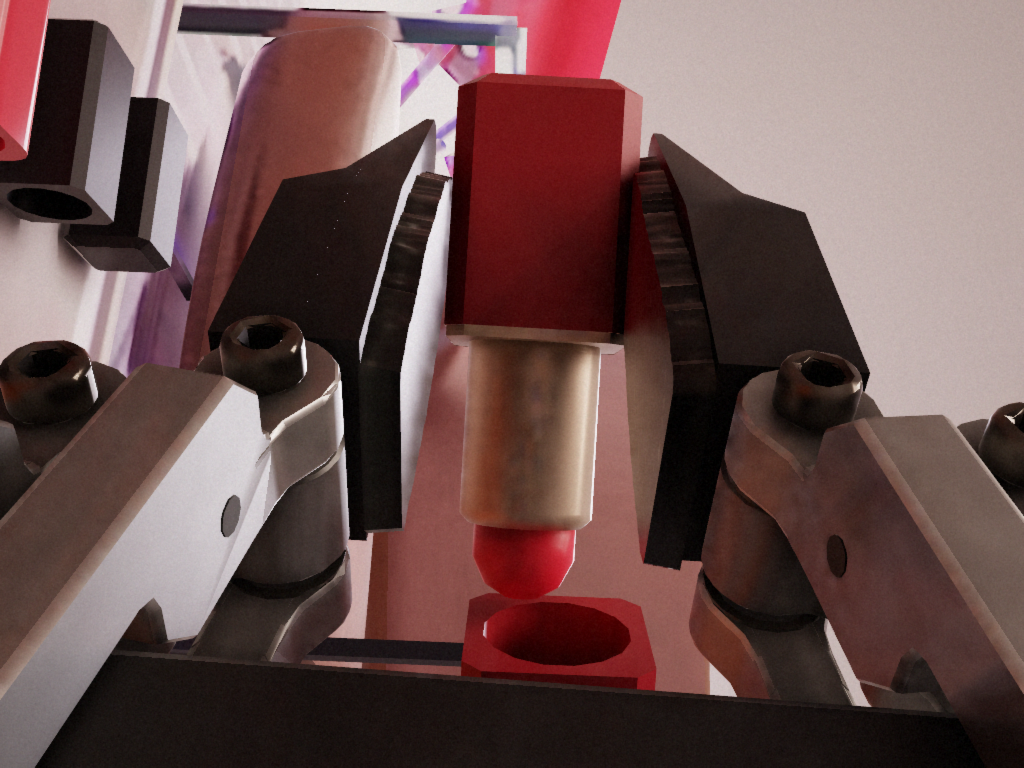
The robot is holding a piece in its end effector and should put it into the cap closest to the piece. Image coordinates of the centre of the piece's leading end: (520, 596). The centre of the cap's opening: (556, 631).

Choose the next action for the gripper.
Swing the piece's back end 14° toward the camera, pivoting on its leading end. Shift the piece 4 mm right and 5 mm toward the camera. Then guide it straight in.
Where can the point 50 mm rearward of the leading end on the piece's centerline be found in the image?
(545, 173)
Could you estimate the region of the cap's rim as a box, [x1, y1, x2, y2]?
[483, 602, 630, 666]
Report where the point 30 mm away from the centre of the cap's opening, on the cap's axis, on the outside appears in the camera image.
(569, 371)
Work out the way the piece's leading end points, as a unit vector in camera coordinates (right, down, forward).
[-0.06, 1.00, -0.03]
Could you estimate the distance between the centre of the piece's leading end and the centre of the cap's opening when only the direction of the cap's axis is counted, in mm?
2 mm
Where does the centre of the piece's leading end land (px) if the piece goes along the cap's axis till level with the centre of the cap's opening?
(520, 612)
